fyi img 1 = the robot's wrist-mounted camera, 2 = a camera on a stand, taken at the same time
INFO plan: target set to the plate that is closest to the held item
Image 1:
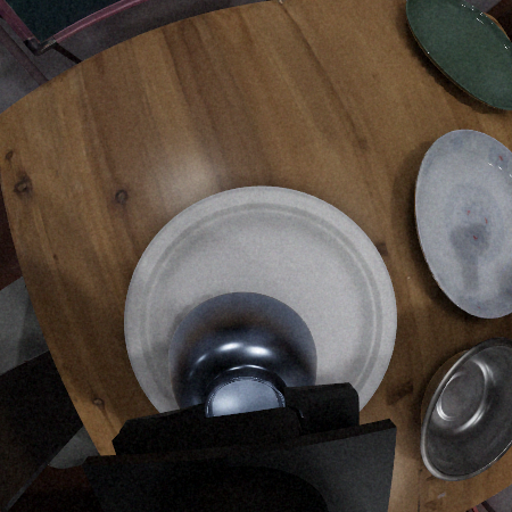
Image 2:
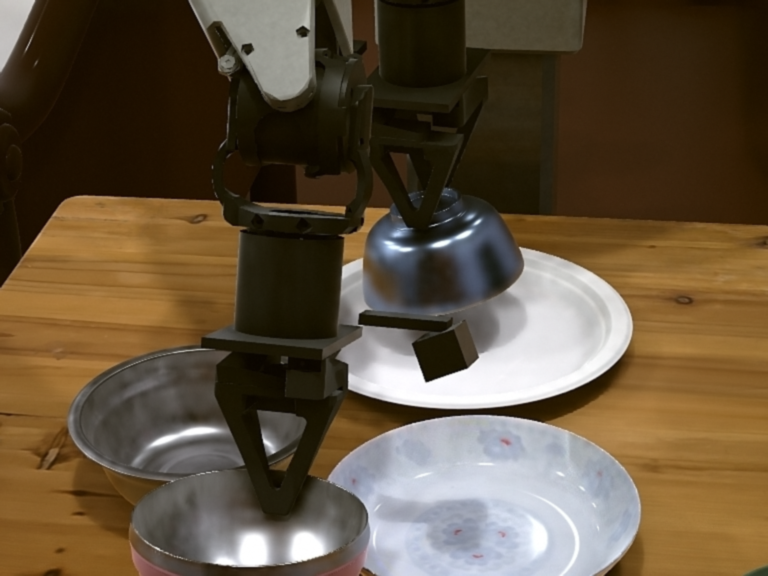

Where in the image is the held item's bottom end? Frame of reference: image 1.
(242, 362)
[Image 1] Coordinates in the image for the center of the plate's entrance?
(264, 331)
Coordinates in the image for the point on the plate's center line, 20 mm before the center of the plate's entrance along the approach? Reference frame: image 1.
(266, 337)
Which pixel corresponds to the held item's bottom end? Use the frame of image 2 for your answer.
(443, 280)
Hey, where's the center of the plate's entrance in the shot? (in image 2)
(460, 318)
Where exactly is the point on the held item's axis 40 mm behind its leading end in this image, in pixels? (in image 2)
(431, 228)
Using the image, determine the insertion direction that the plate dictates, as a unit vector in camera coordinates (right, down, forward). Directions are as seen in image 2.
[0.02, 0.88, 0.47]
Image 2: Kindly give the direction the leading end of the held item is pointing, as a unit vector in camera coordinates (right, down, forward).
[0.22, 0.89, 0.40]
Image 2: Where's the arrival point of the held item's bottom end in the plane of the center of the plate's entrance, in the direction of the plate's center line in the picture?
(444, 301)
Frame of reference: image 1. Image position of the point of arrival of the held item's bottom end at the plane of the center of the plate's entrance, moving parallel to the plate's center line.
(242, 356)
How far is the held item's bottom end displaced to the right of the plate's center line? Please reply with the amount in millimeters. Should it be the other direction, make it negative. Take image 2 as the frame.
-12
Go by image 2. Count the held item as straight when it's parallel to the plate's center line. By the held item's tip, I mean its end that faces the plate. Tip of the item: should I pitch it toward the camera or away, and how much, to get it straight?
Away, 3°
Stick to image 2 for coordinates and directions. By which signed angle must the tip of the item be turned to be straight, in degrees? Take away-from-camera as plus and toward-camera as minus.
+3°
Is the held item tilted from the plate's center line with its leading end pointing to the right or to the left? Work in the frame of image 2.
right
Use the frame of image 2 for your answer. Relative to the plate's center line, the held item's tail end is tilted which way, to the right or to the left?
left
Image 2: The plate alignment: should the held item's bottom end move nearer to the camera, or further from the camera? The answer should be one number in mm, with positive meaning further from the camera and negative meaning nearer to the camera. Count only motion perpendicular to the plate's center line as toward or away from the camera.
-25
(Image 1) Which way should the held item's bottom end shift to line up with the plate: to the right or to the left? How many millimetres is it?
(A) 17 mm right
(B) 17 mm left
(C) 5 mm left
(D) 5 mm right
A
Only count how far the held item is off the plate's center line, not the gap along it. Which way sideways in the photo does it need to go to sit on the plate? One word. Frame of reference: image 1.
right
